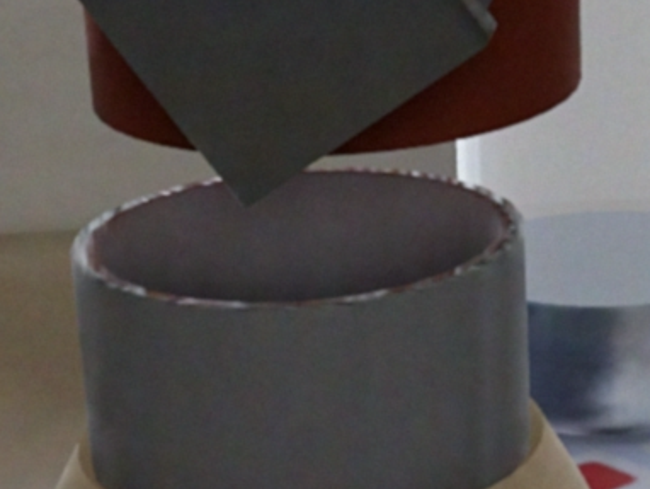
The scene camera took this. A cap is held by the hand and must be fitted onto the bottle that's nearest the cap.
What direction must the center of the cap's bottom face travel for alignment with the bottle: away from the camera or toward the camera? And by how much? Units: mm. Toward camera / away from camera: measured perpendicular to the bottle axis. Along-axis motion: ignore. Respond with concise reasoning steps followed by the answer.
Lower end at [335, 84], bottle at [296, 233]
Gap along the axis ≈ 8.8 mm
Pushed straight on, it lands at [341, 187]
Its miss has a component of 42.6 px away from the camera
Scale that way ≈ 3.78 px/mm
Offset = 42.6 / 3.78 = 11.3 mm
So: 11.3 mm toward
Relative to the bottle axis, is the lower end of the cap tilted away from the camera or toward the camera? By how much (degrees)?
0°
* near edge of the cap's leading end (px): [342, 155]
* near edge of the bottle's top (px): [299, 311]
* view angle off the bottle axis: 72°
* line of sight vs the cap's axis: 75°
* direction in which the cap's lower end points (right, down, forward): [0.06, 0.92, 0.38]
